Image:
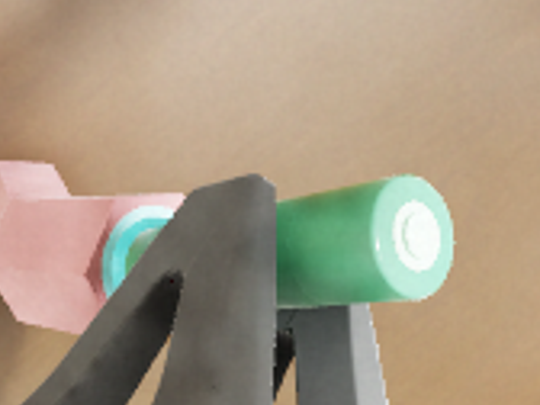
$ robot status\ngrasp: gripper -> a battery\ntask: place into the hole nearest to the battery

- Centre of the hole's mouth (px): (154, 267)
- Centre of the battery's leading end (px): (159, 272)
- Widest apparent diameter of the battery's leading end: 89 px
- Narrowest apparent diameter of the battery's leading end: 72 px
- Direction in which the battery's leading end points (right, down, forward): [-0.57, 0.05, 0.82]

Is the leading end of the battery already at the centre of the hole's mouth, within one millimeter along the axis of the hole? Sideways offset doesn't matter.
No
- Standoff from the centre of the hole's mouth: 5 mm
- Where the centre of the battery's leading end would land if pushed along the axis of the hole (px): (141, 270)
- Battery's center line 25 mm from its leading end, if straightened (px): (268, 282)
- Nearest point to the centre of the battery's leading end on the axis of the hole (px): (172, 269)

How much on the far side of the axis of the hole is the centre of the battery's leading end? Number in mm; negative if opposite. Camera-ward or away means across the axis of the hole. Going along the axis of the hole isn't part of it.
-3

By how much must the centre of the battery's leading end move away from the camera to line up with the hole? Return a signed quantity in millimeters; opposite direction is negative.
3
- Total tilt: 8°
